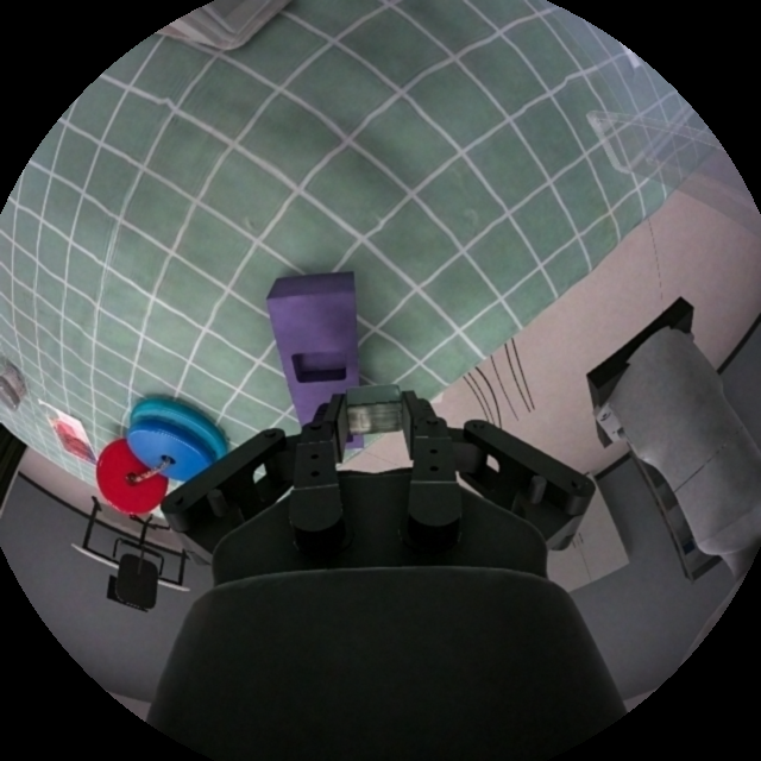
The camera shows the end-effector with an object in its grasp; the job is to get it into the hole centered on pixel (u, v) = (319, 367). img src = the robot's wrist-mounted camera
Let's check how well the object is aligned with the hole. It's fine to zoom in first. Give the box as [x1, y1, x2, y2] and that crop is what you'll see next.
[210, 250, 460, 500]
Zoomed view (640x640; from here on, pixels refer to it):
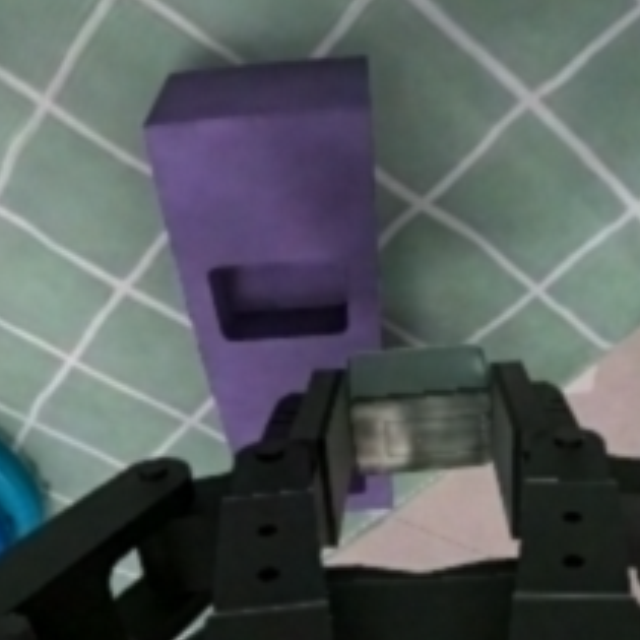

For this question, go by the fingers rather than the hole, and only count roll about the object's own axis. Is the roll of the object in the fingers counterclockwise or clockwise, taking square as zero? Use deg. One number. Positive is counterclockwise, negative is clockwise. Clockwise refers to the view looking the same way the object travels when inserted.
1.1

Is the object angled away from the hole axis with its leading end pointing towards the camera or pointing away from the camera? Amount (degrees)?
10.8° away

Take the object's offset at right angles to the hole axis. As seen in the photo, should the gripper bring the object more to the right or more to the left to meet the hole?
It should bring it more to the left.

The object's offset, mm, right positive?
31.9 mm

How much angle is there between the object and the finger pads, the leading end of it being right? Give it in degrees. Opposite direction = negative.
-2.5

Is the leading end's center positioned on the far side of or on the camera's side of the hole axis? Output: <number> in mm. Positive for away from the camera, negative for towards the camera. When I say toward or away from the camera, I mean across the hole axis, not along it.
9.2

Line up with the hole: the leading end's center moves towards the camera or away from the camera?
towards

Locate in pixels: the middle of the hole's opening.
(279, 301)

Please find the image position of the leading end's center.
(417, 384)

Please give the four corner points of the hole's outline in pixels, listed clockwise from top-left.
(205, 268), (342, 257), (350, 333), (223, 342)

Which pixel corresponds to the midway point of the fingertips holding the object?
(420, 419)

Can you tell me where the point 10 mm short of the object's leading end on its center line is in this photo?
(419, 410)

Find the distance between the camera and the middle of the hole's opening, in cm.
17.8 cm

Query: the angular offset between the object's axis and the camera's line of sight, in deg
36.0

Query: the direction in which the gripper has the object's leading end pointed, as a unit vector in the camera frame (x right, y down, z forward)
[-0.08, -0.53, 0.84]

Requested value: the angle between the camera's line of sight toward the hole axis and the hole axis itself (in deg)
40.2

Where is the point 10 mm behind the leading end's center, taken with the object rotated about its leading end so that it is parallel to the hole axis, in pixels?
(421, 416)
